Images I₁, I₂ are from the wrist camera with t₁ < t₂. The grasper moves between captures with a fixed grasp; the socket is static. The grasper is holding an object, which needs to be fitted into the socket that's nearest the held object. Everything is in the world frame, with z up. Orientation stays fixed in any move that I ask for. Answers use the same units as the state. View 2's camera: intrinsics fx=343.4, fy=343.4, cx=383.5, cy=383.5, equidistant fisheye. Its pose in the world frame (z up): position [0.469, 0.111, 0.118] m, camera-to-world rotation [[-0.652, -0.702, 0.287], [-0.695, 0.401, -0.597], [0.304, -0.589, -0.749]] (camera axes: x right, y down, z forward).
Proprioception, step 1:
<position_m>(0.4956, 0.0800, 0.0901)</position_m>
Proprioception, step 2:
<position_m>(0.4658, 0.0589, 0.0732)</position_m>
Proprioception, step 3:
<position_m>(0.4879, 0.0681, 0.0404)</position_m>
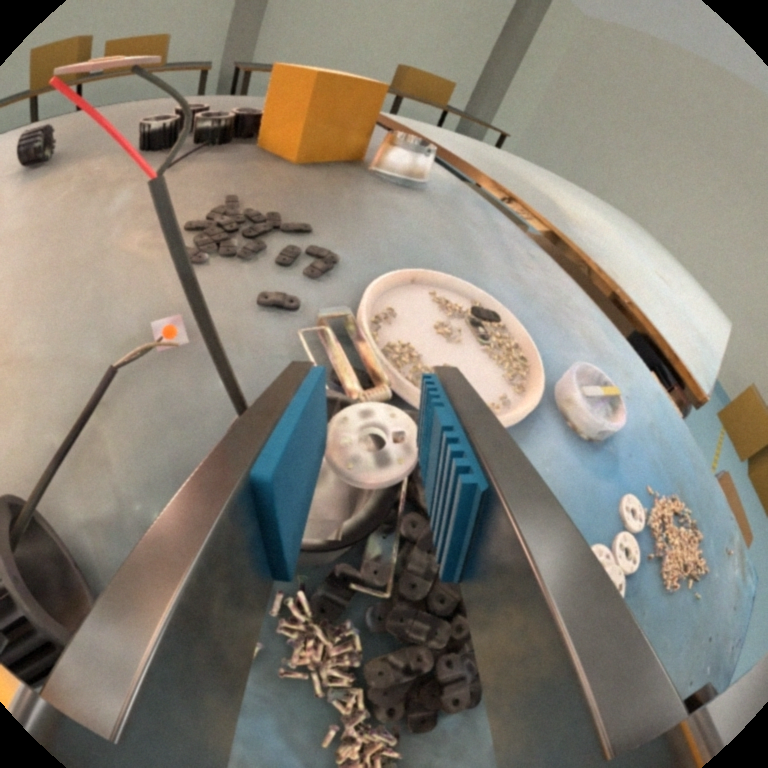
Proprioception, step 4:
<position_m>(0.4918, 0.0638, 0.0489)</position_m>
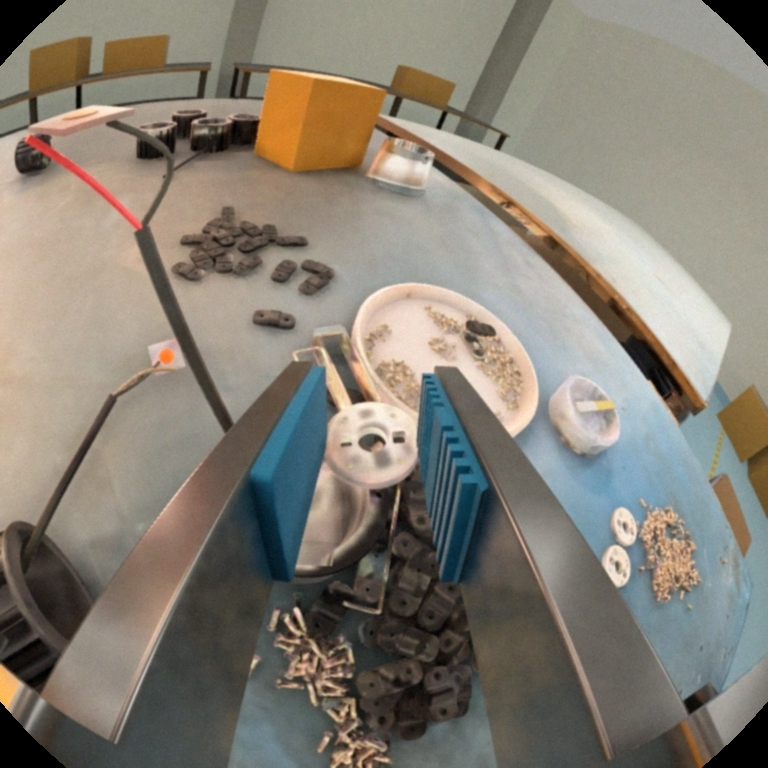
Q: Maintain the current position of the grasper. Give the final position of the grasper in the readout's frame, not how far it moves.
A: (0.4918, 0.0638, 0.0489)
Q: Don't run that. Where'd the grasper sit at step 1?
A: (0.4956, 0.0800, 0.0901)
